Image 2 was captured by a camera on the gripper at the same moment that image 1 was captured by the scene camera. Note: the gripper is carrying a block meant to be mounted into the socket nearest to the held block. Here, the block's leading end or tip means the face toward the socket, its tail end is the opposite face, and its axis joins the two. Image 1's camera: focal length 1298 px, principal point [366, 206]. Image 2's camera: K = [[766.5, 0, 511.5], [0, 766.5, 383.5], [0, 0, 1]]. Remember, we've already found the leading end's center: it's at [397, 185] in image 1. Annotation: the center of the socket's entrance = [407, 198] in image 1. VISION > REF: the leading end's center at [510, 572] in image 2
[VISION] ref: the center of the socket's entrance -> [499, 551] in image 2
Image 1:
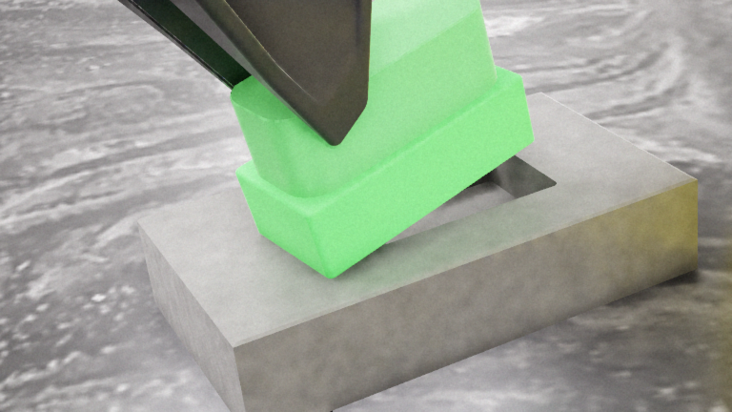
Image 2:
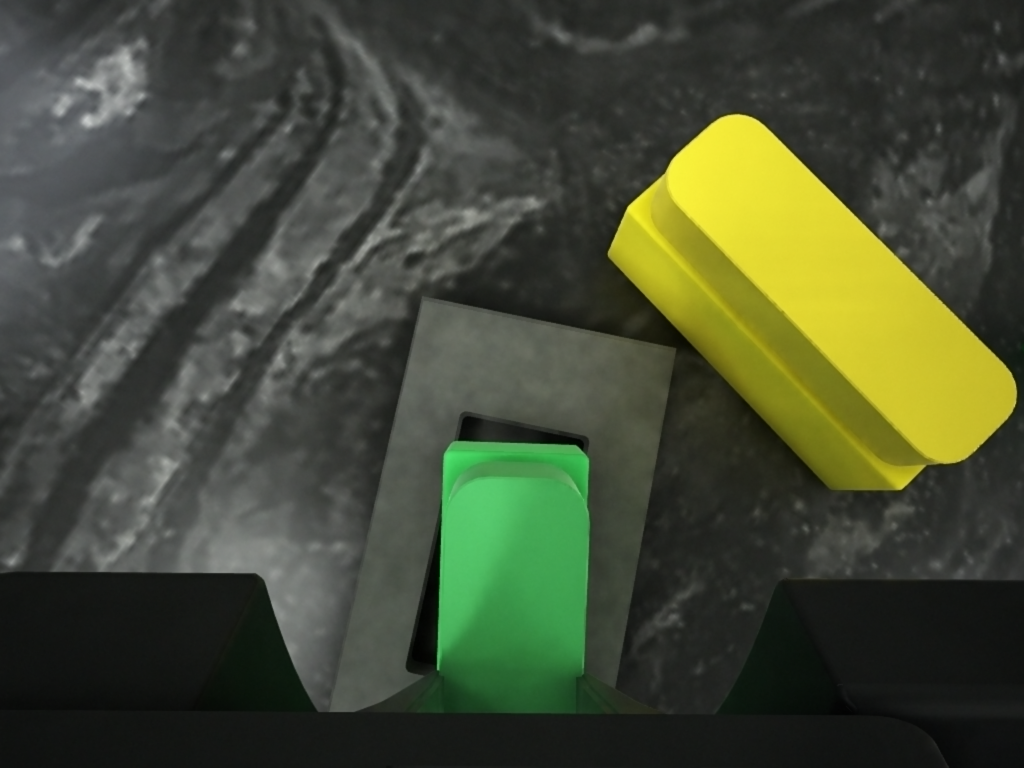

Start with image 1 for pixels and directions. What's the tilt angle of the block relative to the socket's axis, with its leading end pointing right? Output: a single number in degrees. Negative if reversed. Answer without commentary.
8

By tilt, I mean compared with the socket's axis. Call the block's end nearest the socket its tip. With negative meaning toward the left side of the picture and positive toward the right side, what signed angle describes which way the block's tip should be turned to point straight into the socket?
-8°

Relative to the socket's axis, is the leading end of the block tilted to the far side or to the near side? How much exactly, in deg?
7 degrees to the far side

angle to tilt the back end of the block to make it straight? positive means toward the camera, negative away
-7°

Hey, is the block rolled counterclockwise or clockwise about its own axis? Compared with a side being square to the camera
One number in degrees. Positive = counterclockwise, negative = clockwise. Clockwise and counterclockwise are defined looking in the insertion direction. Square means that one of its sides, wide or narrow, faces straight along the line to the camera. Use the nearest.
29

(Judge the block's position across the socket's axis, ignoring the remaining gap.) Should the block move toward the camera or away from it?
away

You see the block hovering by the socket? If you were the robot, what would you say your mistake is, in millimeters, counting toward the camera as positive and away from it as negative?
+4.8 mm

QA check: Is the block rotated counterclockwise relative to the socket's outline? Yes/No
Yes

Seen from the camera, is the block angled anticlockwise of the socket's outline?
Yes

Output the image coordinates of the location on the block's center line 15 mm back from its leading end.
[381, 134]

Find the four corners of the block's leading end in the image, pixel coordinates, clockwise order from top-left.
[256, 232], [454, 104], [537, 139], [330, 281]

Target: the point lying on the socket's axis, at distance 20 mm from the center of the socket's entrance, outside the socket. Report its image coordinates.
[398, 123]

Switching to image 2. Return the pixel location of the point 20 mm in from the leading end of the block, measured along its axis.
[511, 599]

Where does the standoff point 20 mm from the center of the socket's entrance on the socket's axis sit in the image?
[498, 558]

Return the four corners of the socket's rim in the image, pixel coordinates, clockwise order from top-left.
[460, 410], [590, 436], [539, 700], [404, 671]

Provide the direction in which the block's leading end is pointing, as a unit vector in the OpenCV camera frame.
[-0.02, -0.05, 1.00]

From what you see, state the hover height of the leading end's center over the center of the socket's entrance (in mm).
6.1

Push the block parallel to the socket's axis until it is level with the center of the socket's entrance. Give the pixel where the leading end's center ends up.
[510, 570]

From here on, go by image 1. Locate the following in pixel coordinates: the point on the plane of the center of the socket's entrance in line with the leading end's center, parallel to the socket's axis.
[399, 208]
